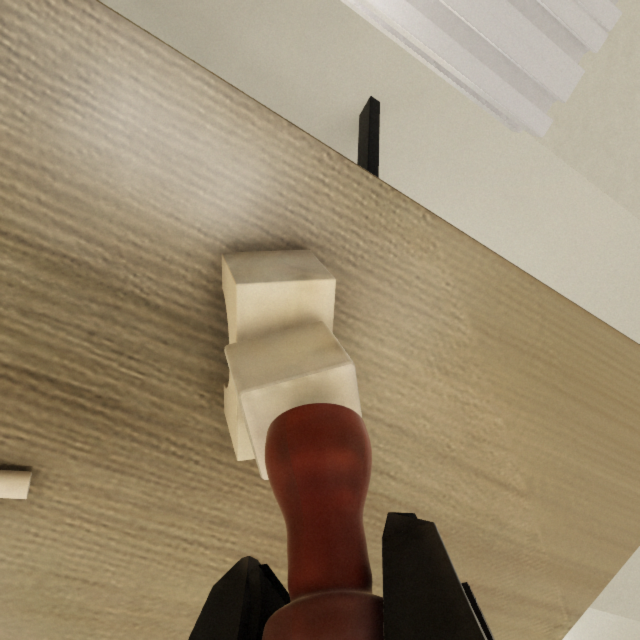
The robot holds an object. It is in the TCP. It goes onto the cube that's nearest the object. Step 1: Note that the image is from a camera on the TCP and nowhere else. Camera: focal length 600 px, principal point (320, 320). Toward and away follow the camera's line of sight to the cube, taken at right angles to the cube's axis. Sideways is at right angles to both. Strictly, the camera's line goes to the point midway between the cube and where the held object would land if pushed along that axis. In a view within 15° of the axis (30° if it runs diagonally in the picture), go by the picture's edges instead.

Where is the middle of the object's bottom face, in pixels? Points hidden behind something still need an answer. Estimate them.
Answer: (316, 430)

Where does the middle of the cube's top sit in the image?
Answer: (307, 424)

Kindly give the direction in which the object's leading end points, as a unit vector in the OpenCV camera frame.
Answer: [-0.08, -0.72, 0.69]

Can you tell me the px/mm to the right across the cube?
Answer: 3.9

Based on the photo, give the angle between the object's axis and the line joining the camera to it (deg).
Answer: 57

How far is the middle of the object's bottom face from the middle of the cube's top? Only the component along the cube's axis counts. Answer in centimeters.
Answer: 1.09 cm

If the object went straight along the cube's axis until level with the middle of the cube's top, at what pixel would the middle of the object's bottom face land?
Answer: (304, 406)

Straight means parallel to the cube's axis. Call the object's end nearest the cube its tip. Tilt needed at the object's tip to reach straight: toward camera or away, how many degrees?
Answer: Away, 17°

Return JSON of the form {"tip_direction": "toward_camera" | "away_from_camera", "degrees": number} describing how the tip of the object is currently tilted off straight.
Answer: {"tip_direction": "toward_camera", "degrees": 17}

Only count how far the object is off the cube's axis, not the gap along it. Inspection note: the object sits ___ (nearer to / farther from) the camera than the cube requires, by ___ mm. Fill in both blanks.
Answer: Nearer to, 5.4 mm

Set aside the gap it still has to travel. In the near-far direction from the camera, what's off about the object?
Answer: It's too near the camera.

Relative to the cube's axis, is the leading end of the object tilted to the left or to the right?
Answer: right

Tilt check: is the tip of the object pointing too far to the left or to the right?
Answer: right
